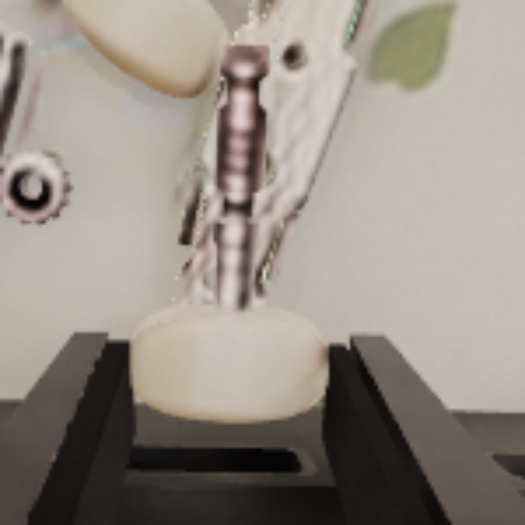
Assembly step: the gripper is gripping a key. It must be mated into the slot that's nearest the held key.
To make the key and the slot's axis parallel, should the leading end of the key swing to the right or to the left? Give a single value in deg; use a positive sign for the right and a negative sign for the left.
0

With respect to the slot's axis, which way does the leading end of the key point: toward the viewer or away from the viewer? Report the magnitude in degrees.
7 deg away

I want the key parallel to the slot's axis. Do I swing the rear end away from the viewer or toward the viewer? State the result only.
away

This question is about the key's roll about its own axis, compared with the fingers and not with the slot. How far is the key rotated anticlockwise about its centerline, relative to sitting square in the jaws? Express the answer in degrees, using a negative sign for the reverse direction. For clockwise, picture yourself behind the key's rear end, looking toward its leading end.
+1

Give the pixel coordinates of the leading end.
[226, 414]

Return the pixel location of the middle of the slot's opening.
[199, 459]

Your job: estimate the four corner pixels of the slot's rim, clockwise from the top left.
[101, 444], [294, 449], [305, 474], [95, 470]

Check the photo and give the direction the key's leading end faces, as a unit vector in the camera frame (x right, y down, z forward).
[-0.02, 0.95, 0.32]

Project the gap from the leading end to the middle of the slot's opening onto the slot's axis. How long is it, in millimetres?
6.1 mm

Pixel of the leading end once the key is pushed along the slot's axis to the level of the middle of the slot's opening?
[223, 461]
